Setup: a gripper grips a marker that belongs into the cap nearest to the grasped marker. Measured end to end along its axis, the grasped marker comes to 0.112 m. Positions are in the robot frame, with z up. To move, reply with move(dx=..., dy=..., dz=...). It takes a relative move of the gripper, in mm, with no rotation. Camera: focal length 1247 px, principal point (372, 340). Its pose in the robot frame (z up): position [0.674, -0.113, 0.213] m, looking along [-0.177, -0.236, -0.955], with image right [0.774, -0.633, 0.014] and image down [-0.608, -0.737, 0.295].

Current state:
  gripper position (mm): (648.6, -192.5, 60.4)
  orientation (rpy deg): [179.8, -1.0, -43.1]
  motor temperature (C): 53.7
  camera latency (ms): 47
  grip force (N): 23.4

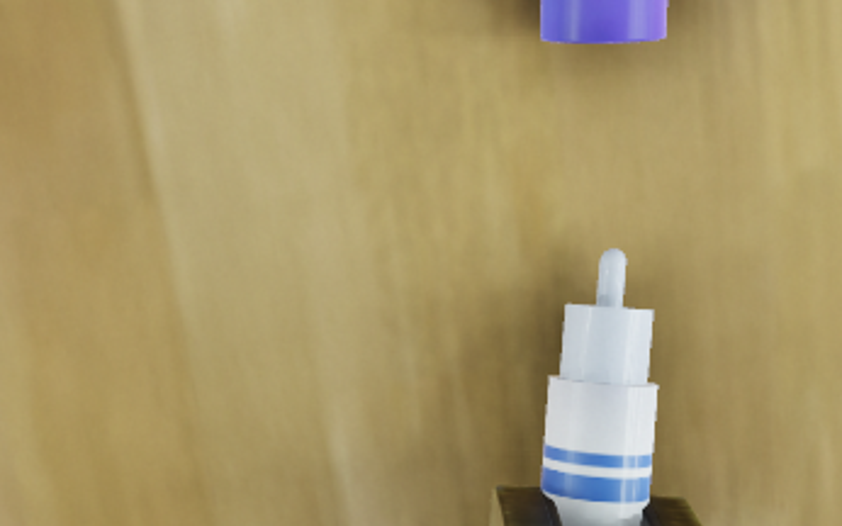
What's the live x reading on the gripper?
648.6
